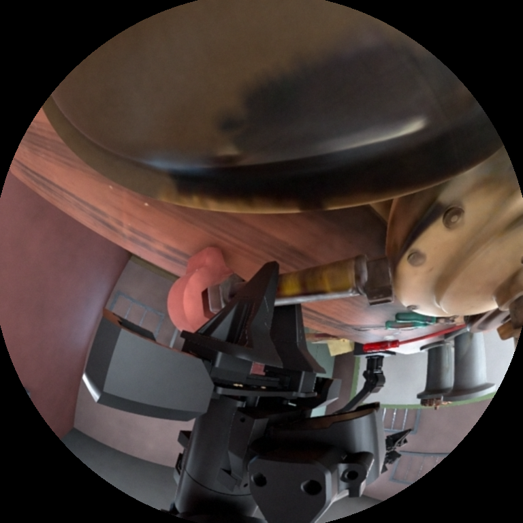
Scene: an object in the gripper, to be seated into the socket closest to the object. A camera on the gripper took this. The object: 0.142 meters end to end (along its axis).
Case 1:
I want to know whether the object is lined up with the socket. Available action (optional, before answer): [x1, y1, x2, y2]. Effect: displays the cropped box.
[150, 160, 440, 450]
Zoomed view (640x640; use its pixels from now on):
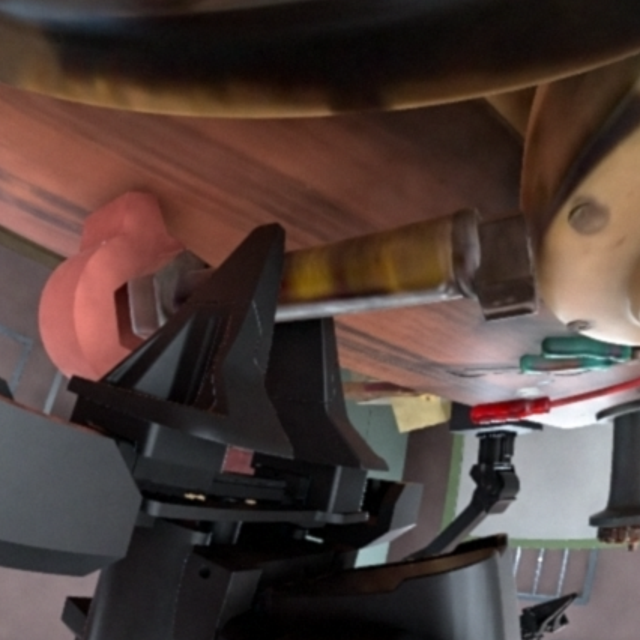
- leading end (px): [164, 304]
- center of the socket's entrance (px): [155, 314]
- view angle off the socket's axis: 33 degrees
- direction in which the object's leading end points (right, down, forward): [-0.76, 0.22, 0.61]
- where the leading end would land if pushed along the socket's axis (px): [159, 304]
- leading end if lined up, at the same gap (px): [160, 314]
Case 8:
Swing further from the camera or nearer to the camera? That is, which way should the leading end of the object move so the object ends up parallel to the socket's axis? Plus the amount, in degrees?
further, 4 degrees
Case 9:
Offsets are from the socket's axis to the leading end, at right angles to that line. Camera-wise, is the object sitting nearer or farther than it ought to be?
farther
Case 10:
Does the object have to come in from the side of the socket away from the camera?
Yes
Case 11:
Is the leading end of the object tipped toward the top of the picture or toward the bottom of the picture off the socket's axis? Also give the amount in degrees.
up, 1 degree
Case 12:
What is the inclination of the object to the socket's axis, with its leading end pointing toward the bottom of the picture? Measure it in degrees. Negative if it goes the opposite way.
-1
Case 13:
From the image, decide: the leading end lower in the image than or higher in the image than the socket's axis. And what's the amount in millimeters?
higher, 4.1 mm
